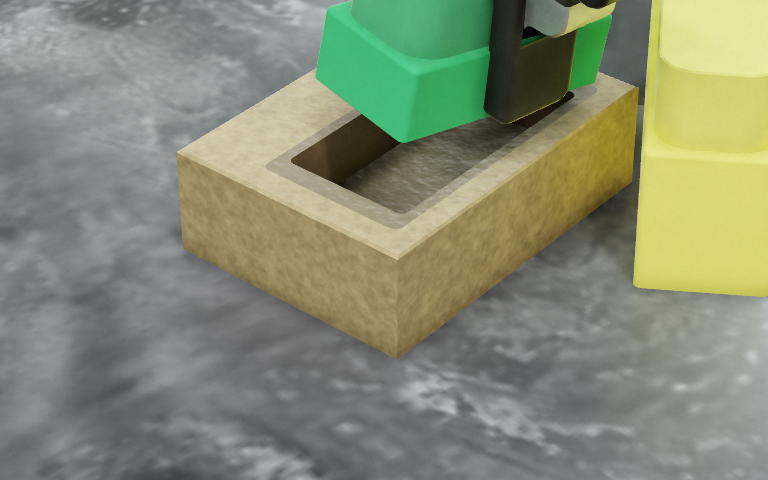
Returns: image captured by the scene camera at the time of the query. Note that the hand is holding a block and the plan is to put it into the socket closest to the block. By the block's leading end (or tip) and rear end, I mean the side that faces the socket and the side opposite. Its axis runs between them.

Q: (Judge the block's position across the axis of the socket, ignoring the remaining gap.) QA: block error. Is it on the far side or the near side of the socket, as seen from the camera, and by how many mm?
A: Far side, 4 mm
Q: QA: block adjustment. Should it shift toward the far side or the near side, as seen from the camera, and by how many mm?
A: Near side, 4 mm
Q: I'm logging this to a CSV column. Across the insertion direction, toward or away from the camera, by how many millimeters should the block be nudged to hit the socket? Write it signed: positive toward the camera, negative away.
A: 4
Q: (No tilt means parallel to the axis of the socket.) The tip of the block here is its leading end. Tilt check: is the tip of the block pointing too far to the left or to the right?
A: left
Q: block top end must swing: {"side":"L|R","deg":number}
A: {"side":"L","deg":10}
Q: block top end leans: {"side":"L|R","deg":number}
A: {"side":"R","deg":10}
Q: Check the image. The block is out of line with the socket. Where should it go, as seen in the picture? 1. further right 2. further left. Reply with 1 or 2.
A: 2
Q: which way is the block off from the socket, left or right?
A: right
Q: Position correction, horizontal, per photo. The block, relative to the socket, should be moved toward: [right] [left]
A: Left
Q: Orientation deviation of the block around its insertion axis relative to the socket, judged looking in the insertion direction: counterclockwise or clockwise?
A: clockwise
